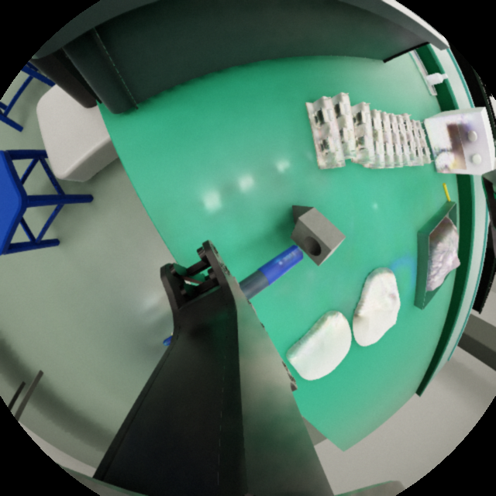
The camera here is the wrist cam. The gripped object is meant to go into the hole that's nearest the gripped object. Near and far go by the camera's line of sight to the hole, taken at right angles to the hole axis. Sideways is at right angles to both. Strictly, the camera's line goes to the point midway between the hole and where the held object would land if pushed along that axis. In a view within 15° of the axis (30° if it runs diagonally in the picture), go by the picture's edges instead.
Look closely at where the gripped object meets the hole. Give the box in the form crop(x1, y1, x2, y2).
crop(230, 210, 330, 310)
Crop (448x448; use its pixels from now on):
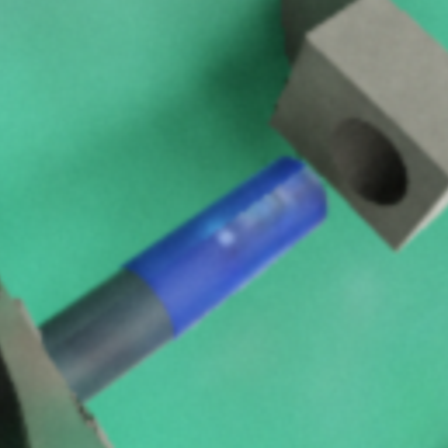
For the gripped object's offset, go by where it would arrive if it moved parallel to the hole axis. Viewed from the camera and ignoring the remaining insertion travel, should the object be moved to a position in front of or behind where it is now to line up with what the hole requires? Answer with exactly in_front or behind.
in_front
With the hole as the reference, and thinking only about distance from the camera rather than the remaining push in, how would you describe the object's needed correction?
Closer to the camera
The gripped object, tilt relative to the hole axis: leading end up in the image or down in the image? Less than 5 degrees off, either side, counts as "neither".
neither
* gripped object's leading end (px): (302, 187)
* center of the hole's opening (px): (367, 162)
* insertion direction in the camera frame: [0.78, -0.51, 0.36]
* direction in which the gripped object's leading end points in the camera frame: [0.79, -0.51, 0.34]
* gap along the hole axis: 9.4 mm
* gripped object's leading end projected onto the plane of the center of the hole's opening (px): (331, 164)
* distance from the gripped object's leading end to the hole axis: 11.3 mm
